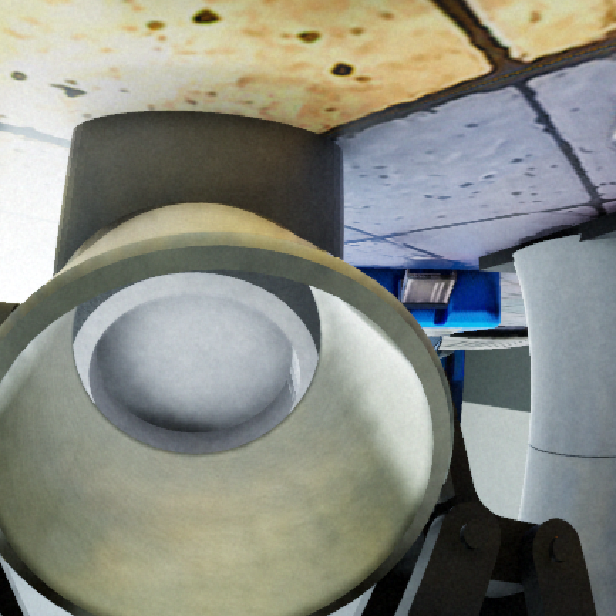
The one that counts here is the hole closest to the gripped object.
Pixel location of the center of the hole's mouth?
(194, 386)

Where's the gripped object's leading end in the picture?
(197, 346)

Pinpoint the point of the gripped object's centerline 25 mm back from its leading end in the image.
(201, 388)

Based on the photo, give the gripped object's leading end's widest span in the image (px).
278

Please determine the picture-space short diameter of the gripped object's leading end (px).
261

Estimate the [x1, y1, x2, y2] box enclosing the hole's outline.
[88, 293, 300, 459]

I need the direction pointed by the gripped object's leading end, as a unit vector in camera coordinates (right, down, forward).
[-0.04, -0.13, 0.99]

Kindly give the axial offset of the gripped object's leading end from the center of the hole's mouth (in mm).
28.7

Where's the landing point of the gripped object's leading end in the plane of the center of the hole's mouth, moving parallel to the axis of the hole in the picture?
(197, 292)

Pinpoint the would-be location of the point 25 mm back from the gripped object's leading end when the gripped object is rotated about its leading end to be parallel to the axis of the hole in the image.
(197, 413)

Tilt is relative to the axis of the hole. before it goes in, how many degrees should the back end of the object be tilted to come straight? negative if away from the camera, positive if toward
-14°

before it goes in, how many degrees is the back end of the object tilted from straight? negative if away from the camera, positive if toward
+14°

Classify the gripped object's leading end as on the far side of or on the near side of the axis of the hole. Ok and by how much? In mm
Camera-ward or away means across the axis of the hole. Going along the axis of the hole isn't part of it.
35.0 mm to the near side

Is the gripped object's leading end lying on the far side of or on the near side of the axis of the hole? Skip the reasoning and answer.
Near side

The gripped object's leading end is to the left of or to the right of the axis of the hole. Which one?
Right

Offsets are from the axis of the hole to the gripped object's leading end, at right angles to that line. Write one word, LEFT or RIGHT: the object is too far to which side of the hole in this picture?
RIGHT

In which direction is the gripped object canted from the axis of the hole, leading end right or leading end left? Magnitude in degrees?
2 degrees left

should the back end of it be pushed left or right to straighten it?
left

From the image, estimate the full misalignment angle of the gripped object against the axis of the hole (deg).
14
